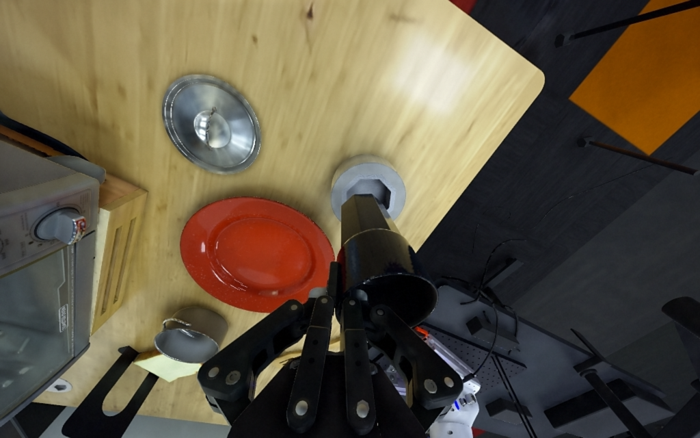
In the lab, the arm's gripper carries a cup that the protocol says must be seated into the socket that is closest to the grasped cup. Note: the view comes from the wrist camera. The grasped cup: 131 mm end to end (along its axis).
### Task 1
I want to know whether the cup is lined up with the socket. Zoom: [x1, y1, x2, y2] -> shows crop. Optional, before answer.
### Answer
[270, 130, 480, 340]
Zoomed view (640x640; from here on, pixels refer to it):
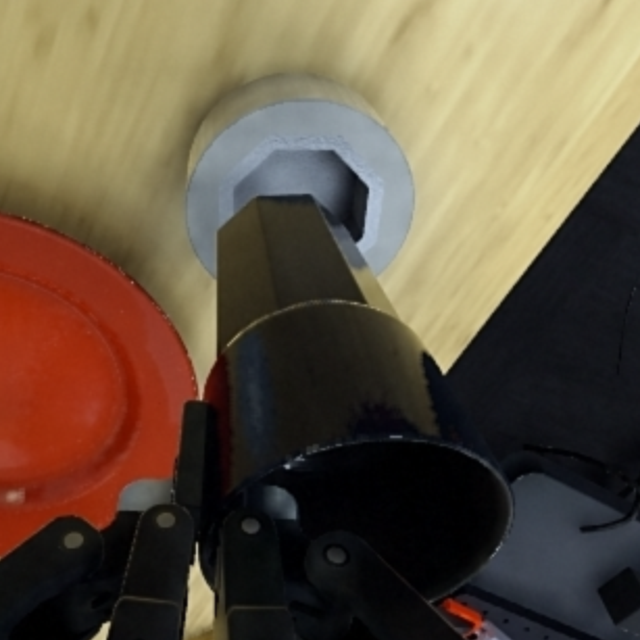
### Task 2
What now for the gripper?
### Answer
Tilt the cup's tail end 2.2° left and 5.6° towards the camera, pivoting on its leading end. Shift the cup 11.8 mm right and 4.6 mm away from the camera. Then slide it straight in.
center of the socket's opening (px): (300, 213)
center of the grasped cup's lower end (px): (279, 250)
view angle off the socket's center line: 26.0°
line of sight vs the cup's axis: 34.2°
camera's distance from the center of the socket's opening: 30.4 cm
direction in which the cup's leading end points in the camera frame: [-0.10, -0.57, 0.82]
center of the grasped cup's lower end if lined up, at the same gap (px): (310, 253)
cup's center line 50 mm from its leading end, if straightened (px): (292, 320)
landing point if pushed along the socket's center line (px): (272, 210)
